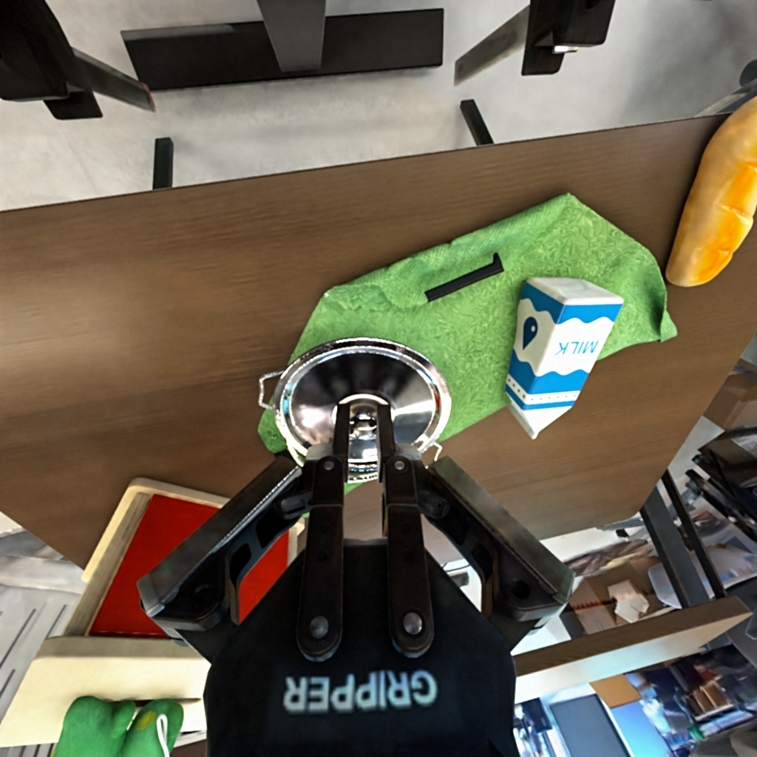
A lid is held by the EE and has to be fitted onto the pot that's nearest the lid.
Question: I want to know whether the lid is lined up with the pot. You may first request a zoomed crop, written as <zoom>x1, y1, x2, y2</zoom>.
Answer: <zoom>190, 110, 600, 520</zoom>
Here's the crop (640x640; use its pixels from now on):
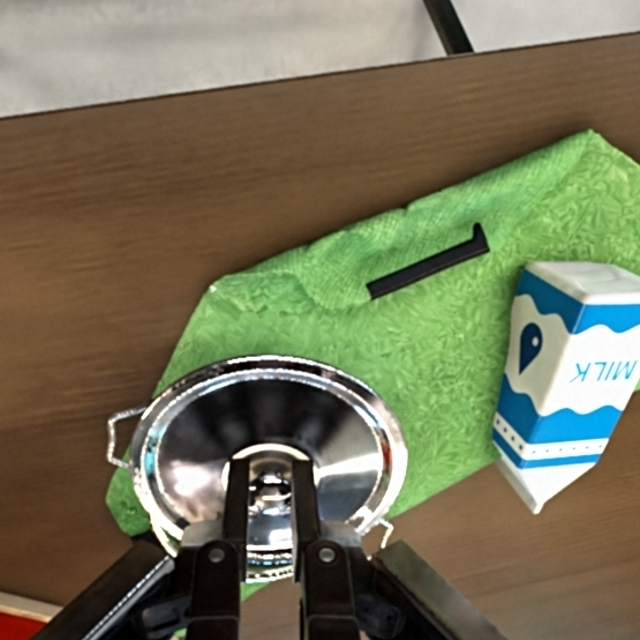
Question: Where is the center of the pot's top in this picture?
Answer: x=268, y=506
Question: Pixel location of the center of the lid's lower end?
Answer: x=270, y=472
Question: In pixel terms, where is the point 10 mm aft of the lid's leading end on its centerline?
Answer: x=270, y=491
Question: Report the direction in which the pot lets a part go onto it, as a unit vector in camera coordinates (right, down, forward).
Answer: [-0.17, -0.56, 0.81]
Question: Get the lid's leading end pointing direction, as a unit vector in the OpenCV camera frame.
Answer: [-0.04, -0.60, 0.80]
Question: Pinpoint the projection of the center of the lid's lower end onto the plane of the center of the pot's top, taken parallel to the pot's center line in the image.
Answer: x=265, y=450
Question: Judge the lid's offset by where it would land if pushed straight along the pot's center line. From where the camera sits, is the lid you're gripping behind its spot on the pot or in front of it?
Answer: In front
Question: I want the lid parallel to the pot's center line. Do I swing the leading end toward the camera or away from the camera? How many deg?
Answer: away, 1°
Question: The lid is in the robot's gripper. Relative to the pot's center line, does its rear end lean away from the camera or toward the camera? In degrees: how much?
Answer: away, 1°
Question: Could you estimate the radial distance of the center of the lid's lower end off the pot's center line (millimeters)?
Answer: 30.1 mm
